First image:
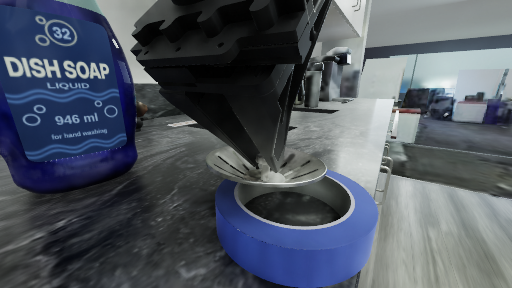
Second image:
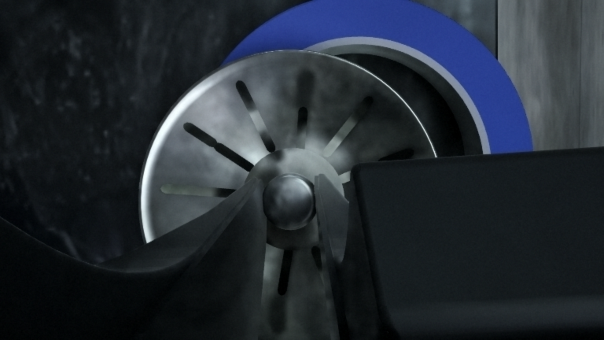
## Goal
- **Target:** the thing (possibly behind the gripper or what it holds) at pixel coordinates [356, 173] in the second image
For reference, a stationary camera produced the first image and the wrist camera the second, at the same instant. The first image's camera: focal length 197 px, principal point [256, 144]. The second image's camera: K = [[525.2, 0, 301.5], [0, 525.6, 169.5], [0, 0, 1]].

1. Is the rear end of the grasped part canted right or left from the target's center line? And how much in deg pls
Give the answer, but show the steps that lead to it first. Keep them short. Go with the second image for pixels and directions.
Leading end at [292, 198]
10 mm back along its center line: [291, 201]
If it were straight, that would be at [289, 203]
The difference has a component of 1.0 px right
At about 3.54 px/mm, that's 1.0 / 3.54 = 0.3 mm
Its rear end leans asin(0.3 / 10) = 2° that way, so its leading end points left
Final answer: 2° right
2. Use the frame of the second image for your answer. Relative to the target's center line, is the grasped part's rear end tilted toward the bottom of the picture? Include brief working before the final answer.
Leading end at [292, 198]
10 mm back along its center line: [291, 201]
If it were straight, that would be at [289, 203]
The difference has a component of 2.3 px toward the top of the picture
At about 3.51 px/mm, that's 2.3 / 3.51 = 0.7 mm
Its rear end leans asin(0.7 / 10) = 4° that way, so its leading end points toward the bottom of the picture
Final answer: no
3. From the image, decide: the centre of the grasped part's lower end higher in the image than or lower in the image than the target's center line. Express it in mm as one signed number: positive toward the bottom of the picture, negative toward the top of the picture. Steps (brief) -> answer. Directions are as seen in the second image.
Leading end at [292, 198], target at [356, 173]
Gap along the axis ≈ 5.0 mm
Pushed straight in, it lands at [294, 195]
Its miss has a component of 22.7 px toward the bottom of the picture
Scale that way ≈ 3.22 px/mm
Offset = 22.7 / 3.22 = 7.0 mm
Final answer: +7.0
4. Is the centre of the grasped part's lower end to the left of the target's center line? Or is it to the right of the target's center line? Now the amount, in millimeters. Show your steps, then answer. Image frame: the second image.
Leading end at [292, 198], target at [356, 173]
Gap along the axis ≈ 5.0 mm
Pushed straight in, it lands at [294, 195]
Its miss has a component of 61.9 px left
Scale that way ≈ 3.25 px/mm
Offset = 61.9 / 3.25 = 19.0 mm
Final answer: 19.0 mm left
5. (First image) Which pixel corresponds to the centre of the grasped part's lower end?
[264, 179]
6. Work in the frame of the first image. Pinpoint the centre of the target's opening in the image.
[291, 189]
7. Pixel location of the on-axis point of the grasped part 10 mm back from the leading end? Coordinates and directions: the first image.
[265, 166]
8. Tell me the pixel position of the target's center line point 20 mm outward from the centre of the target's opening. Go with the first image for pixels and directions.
[293, 163]
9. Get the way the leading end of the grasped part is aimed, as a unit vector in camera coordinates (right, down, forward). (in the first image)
[-0.06, 0.97, 0.24]
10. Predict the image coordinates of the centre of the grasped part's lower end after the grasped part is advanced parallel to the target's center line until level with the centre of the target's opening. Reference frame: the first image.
[263, 185]
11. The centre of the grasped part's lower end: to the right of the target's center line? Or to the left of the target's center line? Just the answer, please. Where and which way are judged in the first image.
left
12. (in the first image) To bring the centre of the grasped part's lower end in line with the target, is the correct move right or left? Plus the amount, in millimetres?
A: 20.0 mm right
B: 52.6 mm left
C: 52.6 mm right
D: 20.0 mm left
A
